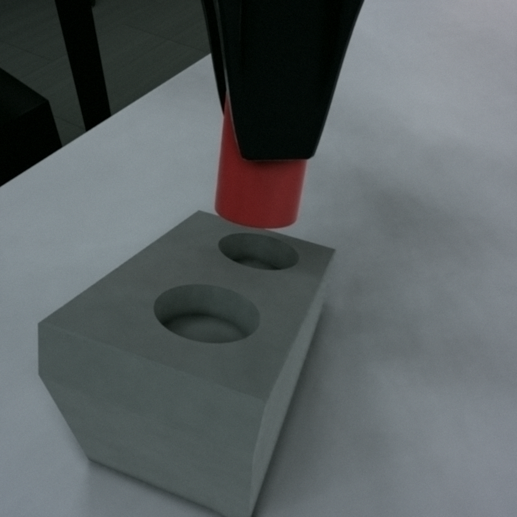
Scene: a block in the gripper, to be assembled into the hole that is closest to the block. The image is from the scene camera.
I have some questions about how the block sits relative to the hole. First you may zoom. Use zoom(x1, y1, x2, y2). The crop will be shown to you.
zoom(160, 90, 370, 300)
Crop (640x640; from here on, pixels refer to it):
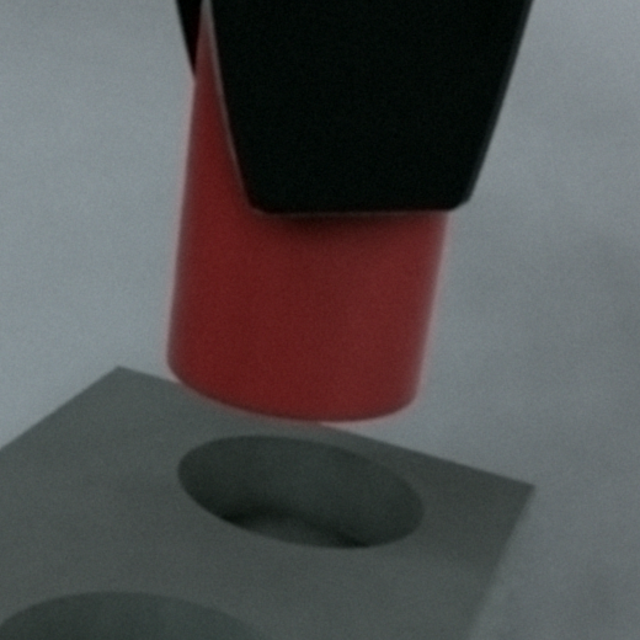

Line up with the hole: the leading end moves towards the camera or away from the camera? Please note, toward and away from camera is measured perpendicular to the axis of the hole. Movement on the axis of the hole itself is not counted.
Away

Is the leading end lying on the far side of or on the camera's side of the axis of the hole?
Camera's side

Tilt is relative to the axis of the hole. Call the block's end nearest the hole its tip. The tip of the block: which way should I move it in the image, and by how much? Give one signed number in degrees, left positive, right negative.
3°

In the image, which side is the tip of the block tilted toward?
Right

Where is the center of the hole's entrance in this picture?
(301, 488)

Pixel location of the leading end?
(292, 376)

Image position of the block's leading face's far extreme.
(301, 337)

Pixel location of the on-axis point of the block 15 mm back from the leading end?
(310, 242)

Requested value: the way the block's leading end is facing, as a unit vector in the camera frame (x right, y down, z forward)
[-0.13, 0.90, 0.42]

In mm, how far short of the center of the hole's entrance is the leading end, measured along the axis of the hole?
14.7 mm

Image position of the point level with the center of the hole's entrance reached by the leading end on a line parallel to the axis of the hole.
(269, 495)

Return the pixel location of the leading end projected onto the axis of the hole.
(325, 370)
